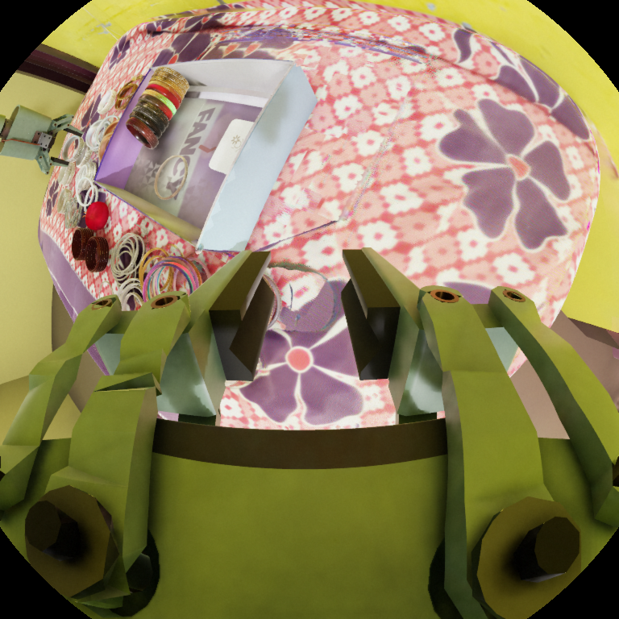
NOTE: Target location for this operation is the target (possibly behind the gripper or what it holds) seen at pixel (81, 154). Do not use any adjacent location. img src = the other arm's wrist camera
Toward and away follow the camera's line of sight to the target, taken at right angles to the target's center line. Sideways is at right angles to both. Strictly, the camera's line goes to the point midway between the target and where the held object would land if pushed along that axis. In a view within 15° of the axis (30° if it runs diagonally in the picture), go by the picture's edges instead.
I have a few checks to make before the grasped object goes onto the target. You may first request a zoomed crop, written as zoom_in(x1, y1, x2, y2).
zoom_in(50, 100, 150, 200)
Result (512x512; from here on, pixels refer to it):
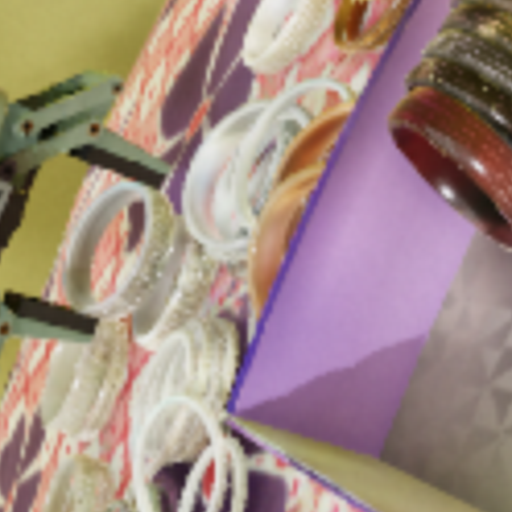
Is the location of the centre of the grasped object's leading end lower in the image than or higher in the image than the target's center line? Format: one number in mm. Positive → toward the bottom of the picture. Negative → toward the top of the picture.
-7.1
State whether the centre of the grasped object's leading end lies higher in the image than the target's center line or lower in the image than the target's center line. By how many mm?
higher, 7.1 mm
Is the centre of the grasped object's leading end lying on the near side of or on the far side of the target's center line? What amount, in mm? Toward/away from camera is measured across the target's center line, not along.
Unclear from this view: probably between 0.0 mm and 28.0 mm to the far side. A closer look or another angle would help.
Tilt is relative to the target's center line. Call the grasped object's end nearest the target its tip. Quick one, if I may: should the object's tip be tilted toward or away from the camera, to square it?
Toward
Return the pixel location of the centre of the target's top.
[160, 277]
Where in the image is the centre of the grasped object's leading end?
[130, 254]
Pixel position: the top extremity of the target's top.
[185, 211]
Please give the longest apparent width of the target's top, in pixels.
140 px
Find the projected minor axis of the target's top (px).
38 px
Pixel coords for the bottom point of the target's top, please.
[136, 344]
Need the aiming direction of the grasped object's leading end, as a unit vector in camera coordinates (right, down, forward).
[-0.08, -0.28, 0.96]
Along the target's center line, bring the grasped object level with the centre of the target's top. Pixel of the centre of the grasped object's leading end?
[154, 260]
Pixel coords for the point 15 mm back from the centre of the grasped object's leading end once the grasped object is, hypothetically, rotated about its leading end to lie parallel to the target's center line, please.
[104, 248]
